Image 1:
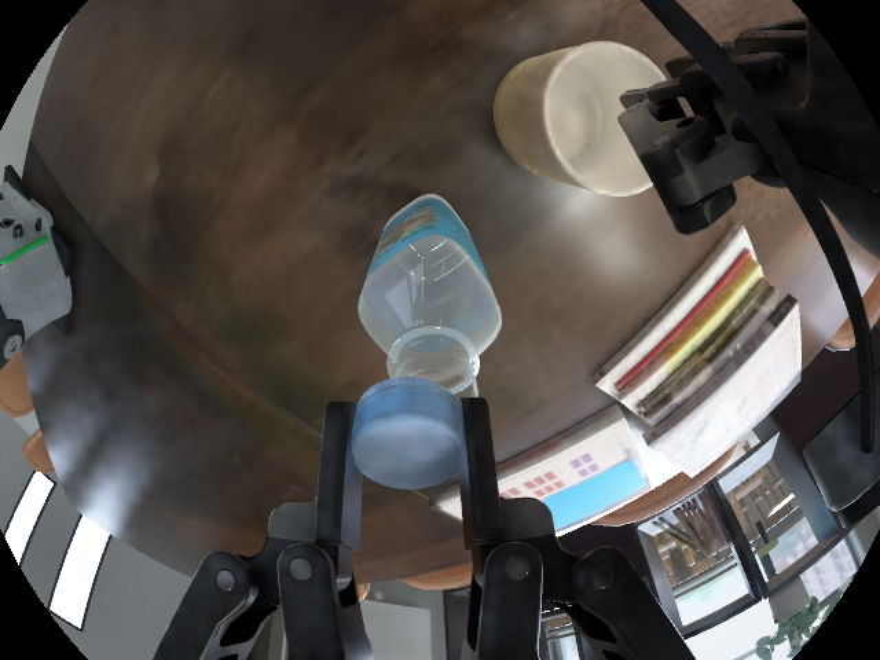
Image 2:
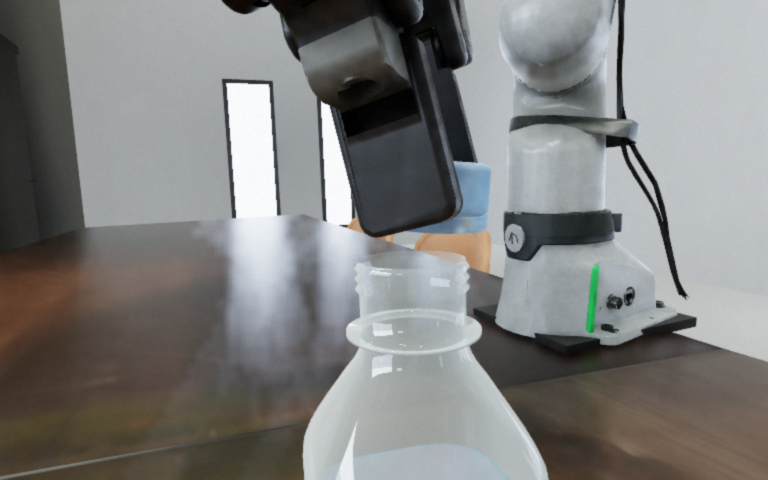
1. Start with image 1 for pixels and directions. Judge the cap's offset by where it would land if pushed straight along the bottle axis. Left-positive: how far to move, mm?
-7.9 mm
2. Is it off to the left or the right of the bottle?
left
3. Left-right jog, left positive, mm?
-7.9 mm
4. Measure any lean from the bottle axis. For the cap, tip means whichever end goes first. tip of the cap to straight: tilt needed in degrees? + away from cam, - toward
-6°
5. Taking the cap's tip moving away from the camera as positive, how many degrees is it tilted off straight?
6°
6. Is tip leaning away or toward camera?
away
